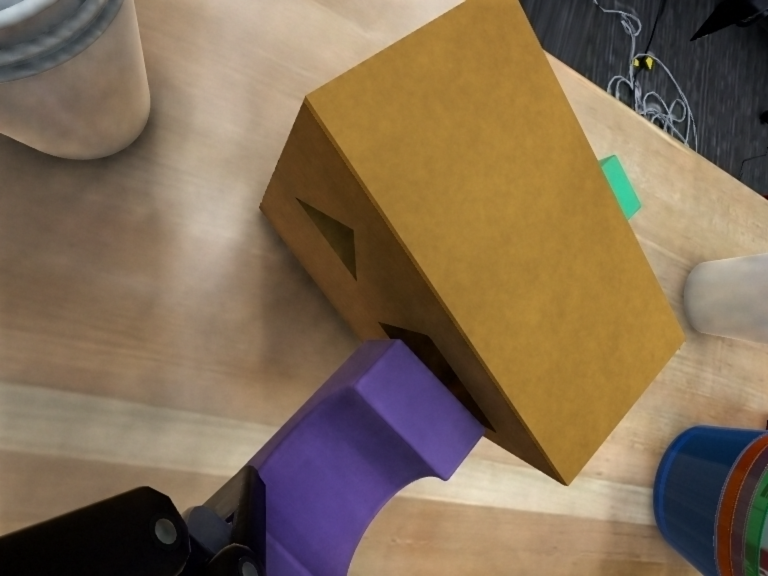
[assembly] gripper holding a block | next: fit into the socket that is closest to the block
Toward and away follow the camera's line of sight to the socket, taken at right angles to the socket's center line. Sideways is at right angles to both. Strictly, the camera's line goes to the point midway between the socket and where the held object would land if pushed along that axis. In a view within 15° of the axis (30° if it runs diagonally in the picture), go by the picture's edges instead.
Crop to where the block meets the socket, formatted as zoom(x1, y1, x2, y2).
zoom(170, 186, 560, 576)
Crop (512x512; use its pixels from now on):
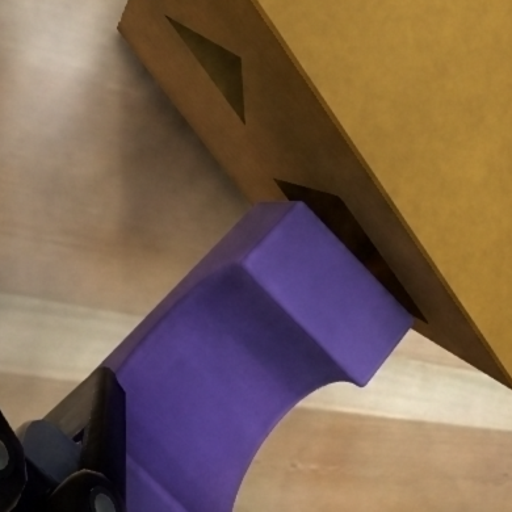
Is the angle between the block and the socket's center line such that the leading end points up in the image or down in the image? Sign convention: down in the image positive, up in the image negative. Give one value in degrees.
-5
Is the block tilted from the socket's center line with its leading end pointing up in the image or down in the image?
Up
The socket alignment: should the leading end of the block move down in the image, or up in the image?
Down
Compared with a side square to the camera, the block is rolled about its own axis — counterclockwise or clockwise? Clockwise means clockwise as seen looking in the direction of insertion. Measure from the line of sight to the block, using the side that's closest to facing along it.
Clockwise
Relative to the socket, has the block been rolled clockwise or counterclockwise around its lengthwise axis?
Counterclockwise
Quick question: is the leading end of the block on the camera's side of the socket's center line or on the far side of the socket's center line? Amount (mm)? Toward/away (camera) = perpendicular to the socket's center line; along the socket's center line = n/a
Camera's side, 3.3 mm
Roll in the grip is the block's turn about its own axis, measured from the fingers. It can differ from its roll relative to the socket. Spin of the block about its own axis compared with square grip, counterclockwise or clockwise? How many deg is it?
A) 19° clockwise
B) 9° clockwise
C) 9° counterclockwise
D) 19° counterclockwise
C
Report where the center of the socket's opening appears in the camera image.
(342, 243)
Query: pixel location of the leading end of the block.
(328, 252)
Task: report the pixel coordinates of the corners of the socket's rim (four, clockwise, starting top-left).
(272, 177), (339, 196), (430, 325), (345, 277)
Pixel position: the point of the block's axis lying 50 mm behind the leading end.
(181, 419)
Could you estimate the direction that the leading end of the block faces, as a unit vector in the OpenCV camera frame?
[0.68, -0.68, 0.29]
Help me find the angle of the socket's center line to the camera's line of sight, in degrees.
76°
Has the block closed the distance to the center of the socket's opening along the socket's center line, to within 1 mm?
No
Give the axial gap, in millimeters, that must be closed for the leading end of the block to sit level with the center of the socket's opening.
5.0 mm
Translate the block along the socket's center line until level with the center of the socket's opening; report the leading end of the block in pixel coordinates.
(342, 239)
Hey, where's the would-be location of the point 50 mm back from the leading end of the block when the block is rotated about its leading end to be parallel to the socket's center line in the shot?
(168, 404)
